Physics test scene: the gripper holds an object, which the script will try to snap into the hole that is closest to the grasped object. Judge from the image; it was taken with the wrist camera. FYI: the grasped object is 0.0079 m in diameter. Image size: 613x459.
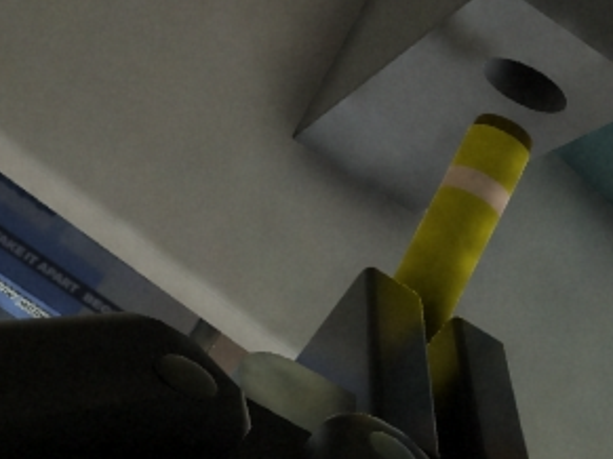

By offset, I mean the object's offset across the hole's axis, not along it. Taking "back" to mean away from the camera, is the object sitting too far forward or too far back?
too far forward
